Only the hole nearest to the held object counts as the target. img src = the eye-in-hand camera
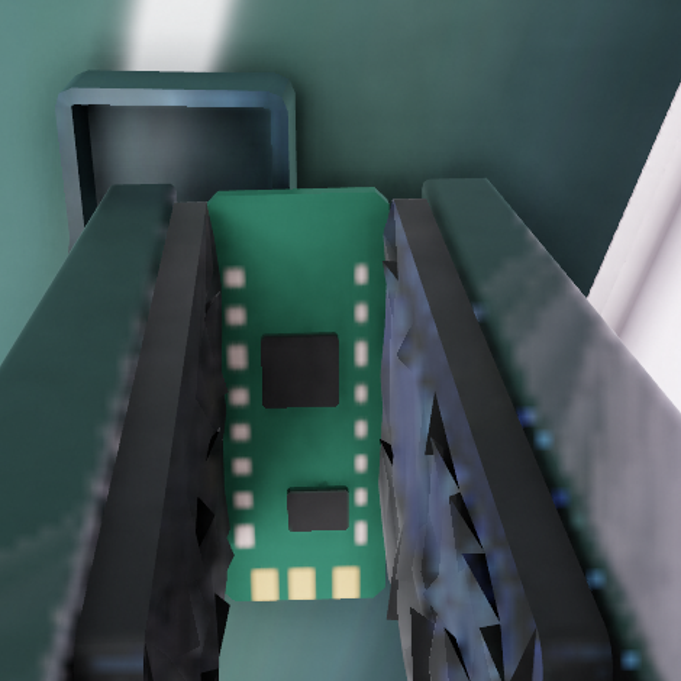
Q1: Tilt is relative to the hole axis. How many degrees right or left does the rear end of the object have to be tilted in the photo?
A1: 6.3° left.

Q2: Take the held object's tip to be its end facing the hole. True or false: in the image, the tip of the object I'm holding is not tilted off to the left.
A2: False

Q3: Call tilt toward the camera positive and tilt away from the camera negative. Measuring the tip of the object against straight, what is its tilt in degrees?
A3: -8.6°

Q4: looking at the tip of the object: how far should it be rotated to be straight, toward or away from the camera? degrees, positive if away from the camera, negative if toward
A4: -8.6°

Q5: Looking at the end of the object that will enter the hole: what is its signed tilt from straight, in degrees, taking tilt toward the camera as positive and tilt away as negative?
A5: -8.6°

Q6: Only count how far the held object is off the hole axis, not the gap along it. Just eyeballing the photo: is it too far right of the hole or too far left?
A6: It's too far right.

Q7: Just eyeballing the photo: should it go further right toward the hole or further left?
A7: It should go further left.

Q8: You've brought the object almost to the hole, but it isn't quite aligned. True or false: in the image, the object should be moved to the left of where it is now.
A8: True
